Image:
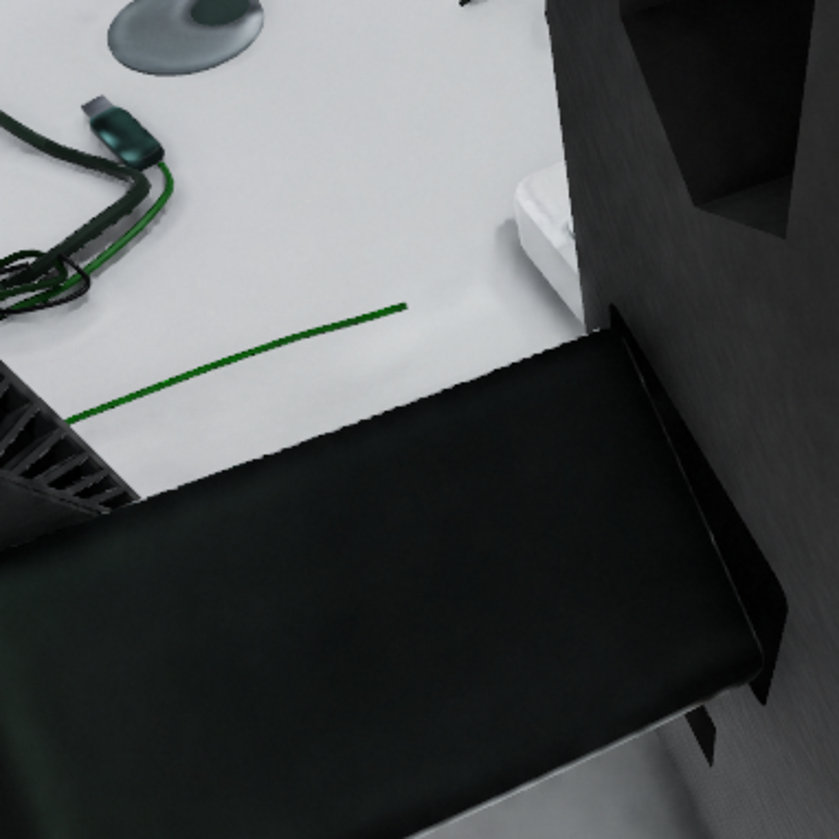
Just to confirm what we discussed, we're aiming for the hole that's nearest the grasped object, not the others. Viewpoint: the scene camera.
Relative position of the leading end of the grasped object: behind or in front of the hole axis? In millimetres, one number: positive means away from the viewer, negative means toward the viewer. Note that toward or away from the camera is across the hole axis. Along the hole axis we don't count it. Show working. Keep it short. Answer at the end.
Leading end at (678, 517), hole at (689, 511)
Gap along the axis ≈ 1.1 mm
Pushed straight in, it lands at (685, 514)
Its miss has a component of 5.0 px away from the viewer
Scale that way ≈ 1.7 px/mm
Offset = 5.0 / 1.7 = 2.9 mm
Answer: 2.9
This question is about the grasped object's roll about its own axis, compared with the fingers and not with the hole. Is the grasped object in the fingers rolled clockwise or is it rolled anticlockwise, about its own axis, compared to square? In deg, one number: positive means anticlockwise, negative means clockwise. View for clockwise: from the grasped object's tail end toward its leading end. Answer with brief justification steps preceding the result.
Across its leading end, its midline runs from (611, 367) to (747, 671)
Square in the fingers, that would run from (610, 376) to (751, 669)
So it's rolled about 8° clockwise
Answer: -8
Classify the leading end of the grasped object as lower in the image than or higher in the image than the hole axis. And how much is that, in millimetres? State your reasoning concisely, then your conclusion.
Leading end at (678, 517), hole at (689, 511)
Gap along the axis ≈ 1.1 mm
Pushed straight in, it lands at (685, 514)
Its miss has a component of 1.5 px toward the bottom of the picture
Scale that way ≈ 7.2 px/mm
Offset = 1.5 / 7.2 = 0.2 mm
Answer: Lower, 0.2 mm
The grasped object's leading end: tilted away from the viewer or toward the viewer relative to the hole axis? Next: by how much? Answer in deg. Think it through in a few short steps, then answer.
Leading end at (678, 517)
50 mm back along its center line: (334, 659)
If it were straight, that would be at (333, 657)
The difference has a component of 0.3 px away from the viewer
At about 1.18 px/mm, that's 0.3 / 1.18 = 0.3 mm
Its tail end leans asin(0.3 / 50) = 0° that way
Answer: 0 degrees
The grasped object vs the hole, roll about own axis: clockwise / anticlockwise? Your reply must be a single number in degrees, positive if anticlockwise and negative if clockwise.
-21
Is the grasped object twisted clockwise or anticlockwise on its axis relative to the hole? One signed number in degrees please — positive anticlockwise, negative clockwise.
-21
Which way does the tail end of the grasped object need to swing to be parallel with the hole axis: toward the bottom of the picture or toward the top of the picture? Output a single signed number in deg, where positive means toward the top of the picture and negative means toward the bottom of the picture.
0
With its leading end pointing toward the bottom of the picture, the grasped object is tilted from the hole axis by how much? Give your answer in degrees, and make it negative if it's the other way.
0
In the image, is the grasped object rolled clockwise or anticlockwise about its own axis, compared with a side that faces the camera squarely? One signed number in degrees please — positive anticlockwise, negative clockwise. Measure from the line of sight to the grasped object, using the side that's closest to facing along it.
8
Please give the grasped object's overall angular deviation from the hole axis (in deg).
0 degrees
